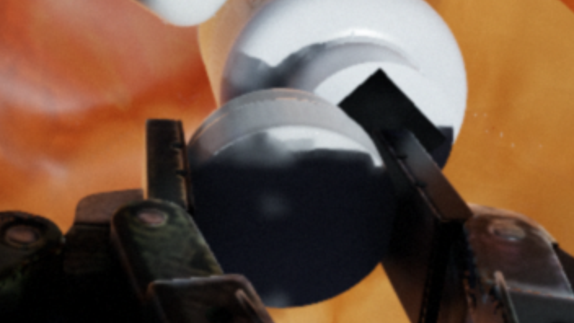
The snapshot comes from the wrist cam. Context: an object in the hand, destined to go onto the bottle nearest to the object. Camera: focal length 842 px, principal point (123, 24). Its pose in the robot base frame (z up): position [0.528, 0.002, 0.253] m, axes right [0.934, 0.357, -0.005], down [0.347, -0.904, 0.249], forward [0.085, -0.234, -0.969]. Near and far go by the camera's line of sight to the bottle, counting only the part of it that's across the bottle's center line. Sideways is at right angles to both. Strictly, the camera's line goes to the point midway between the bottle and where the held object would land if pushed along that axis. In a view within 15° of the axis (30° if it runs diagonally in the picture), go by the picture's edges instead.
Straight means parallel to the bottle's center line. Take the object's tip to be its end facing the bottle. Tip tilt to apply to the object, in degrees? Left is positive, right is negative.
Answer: +5°

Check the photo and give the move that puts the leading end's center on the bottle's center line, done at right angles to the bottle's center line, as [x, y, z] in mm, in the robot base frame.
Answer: [17.0, 12.1, 0.0]

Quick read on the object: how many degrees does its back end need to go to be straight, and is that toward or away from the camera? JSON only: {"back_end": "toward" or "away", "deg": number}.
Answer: {"back_end": "toward", "deg": 7}

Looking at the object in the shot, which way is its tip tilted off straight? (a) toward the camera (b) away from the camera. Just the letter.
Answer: a

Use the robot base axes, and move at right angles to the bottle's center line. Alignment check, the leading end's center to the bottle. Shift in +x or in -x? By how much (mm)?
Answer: +x, 17.0 mm

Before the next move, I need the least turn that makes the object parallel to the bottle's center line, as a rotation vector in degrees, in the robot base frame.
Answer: [-8, -3, 0]

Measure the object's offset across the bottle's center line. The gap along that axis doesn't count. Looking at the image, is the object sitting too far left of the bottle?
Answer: Yes

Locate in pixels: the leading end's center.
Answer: (273, 170)

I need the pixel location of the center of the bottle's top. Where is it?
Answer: (373, 138)

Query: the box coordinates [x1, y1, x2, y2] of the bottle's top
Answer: [292, 60, 453, 212]

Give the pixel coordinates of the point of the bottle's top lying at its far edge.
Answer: (408, 202)

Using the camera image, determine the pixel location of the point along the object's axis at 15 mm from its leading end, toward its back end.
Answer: (286, 217)

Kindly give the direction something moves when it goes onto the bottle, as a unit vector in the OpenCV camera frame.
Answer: [0.00, -0.25, 0.97]

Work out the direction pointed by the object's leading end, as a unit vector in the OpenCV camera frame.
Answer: [0.01, -0.40, 0.92]

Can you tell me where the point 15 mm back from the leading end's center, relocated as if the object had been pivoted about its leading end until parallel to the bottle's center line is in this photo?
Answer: (287, 205)

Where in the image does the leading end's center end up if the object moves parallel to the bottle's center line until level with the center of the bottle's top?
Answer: (270, 162)
